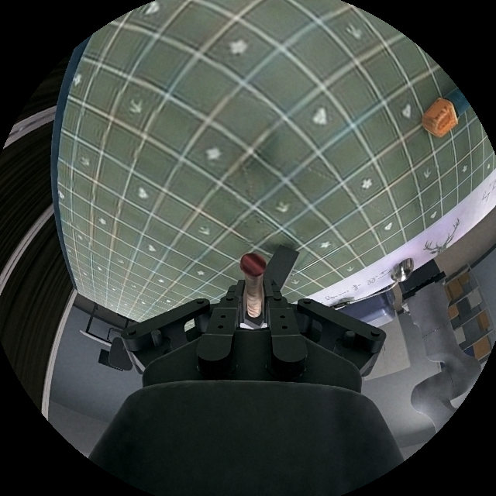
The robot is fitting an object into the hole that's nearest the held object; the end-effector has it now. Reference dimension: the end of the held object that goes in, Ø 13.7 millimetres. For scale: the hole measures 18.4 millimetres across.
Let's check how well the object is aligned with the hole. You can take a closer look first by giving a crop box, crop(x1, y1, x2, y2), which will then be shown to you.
crop(210, 250, 310, 350)
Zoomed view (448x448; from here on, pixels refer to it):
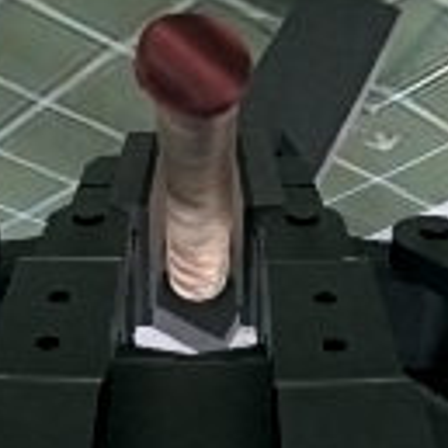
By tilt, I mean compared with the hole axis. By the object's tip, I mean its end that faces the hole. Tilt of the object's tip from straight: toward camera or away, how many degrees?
Toward, 2.6°
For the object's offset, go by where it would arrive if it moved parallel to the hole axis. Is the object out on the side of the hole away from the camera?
No
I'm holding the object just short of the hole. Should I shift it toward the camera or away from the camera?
I should shift it away from the camera.
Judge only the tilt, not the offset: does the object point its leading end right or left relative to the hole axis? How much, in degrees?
right, 1.2 degrees
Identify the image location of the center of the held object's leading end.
(198, 275)
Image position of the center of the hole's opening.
(197, 268)
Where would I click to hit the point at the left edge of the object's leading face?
(168, 274)
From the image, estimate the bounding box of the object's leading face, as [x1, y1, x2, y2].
[168, 249, 227, 302]
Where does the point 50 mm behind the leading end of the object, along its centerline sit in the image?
(197, 164)
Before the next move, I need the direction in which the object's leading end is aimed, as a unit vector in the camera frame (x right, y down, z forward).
[0.03, 0.70, 0.71]
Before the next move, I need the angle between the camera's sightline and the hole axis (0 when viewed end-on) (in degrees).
22.2 degrees
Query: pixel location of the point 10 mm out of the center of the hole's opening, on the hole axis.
(198, 252)
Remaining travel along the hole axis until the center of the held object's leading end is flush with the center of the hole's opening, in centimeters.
0.84 cm
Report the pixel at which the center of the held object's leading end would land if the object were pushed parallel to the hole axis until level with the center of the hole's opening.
(197, 288)
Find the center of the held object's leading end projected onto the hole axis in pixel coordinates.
(198, 255)
